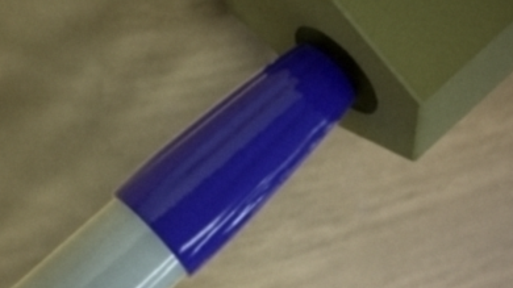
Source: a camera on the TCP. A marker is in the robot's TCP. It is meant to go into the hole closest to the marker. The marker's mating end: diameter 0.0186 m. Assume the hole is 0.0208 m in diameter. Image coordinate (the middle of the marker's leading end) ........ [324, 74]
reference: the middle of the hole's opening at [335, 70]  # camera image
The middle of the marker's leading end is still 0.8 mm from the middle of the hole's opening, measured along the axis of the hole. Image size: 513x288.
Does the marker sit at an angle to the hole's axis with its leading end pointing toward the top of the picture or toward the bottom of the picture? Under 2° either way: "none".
none

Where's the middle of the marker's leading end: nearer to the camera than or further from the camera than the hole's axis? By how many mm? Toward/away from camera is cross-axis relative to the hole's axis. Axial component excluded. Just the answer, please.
3 mm further

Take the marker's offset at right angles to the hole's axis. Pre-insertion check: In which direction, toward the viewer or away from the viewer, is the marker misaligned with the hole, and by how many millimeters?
Away from the viewer, 3 mm
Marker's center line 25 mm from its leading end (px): [227, 164]
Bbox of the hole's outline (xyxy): [295, 26, 377, 113]
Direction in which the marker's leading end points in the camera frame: [0.73, -0.67, 0.10]
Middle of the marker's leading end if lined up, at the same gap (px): [332, 73]
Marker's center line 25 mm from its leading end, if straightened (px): [225, 163]
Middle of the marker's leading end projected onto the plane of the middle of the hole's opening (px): [327, 71]
